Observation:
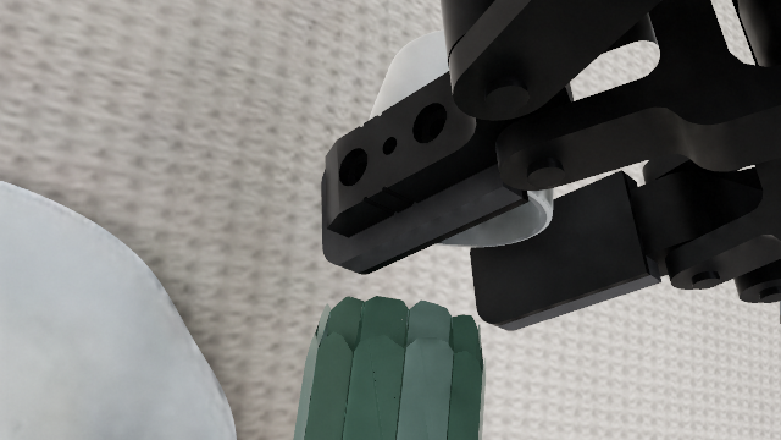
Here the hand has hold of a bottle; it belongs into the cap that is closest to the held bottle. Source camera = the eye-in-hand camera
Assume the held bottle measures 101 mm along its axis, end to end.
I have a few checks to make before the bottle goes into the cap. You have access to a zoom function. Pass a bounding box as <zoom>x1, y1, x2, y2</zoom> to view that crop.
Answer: <zoom>200, 10, 630, 440</zoom>
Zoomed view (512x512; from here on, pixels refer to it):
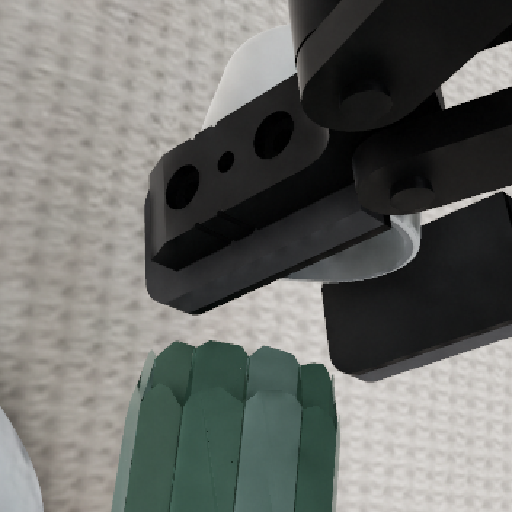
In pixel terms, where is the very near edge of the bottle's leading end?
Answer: (240, 339)
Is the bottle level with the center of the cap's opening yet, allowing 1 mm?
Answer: no
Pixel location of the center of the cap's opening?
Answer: (299, 243)
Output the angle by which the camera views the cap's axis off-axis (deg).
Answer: 68
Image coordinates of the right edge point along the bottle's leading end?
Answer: (336, 377)
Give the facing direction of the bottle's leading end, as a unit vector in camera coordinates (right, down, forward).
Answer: [0.11, -0.92, 0.38]
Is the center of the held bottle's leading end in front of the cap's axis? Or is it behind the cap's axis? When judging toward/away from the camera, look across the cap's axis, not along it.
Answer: behind
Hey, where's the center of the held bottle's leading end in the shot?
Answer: (240, 367)
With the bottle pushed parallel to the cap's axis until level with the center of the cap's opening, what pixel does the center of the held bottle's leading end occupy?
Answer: (253, 242)
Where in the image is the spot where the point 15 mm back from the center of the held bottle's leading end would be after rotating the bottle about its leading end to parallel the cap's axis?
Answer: (230, 464)
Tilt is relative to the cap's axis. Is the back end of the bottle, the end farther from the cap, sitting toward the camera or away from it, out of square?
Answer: Toward the camera
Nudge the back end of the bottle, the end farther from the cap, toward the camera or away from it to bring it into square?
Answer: Away from it
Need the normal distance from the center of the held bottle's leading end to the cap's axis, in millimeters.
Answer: 8
